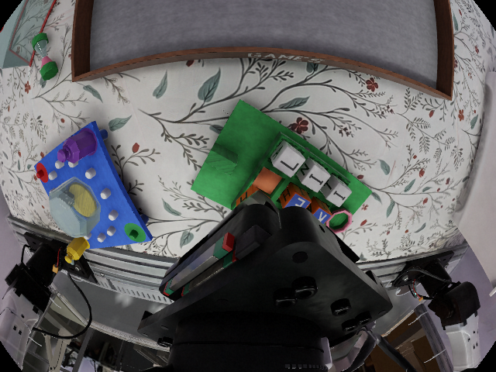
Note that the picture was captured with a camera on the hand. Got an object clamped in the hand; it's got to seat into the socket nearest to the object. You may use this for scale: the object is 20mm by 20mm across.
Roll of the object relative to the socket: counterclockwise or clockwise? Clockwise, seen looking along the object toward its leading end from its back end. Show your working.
Across its leading end, its midline runs from (245, 206) to (261, 191)
Matched to the socket, that would run from (246, 207) to (260, 189)
So it's rolled about 10° clockwise
Answer: clockwise
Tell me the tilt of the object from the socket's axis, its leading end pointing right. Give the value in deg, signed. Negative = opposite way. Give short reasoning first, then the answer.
Leading end at (253, 199)
10 mm back along its center line: (253, 206)
If it were straight, that would be at (253, 206)
The difference has a component of 0.0 px right
At about 1.33 px/mm, that's 0.0 / 1.33 = 0.0 mm
Its back end leans asin(0.0 / 10) = 0° that way
Answer: 0
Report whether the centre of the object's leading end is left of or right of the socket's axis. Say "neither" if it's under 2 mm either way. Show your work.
Leading end at (253, 199), socket at (267, 182)
Gap along the axis ≈ 25.8 mm
Pushed straight in, it lands at (252, 184)
Its miss has a component of 15.3 px left
Scale that way ≈ 1.1 px/mm
Offset = 15.3 / 1.1 = 13.9 mm
Answer: left
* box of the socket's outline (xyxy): [249, 166, 285, 198]
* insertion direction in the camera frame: [-0.01, -0.46, 0.89]
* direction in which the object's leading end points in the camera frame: [-0.02, -0.50, 0.86]
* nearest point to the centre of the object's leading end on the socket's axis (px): (270, 197)
